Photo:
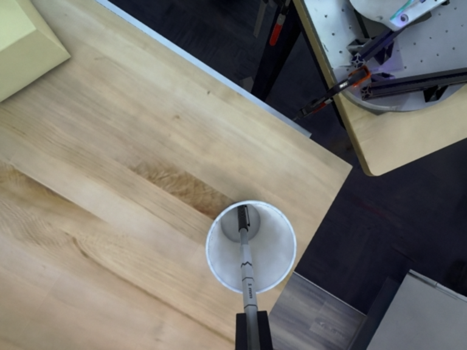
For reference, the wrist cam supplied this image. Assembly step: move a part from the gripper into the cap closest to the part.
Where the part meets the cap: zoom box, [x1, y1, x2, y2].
[180, 170, 280, 270]
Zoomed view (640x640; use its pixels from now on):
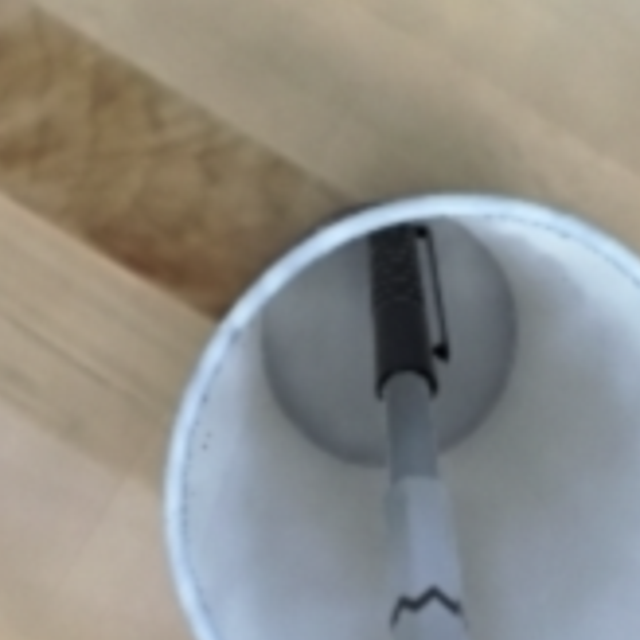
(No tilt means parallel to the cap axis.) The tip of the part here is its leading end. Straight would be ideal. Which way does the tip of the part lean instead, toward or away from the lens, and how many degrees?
Away from the lens, 7°
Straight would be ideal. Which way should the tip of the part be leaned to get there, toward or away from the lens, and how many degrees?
Toward the lens, 7°
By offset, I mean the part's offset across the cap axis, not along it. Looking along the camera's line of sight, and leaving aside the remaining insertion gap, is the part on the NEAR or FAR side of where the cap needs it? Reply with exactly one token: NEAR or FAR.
NEAR
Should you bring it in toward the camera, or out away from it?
Out away from it
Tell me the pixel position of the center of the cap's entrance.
(407, 389)
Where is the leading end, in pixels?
(406, 390)
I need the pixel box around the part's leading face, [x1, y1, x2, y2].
[383, 371, 429, 407]
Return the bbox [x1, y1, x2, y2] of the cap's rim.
[380, 371, 433, 407]
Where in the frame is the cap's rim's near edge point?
(405, 371)
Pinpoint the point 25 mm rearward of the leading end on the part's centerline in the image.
(416, 491)
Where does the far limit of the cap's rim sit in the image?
(408, 407)
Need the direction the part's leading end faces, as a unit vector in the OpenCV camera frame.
[-0.02, -0.40, 0.91]
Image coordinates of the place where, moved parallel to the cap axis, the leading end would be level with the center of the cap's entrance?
(405, 379)
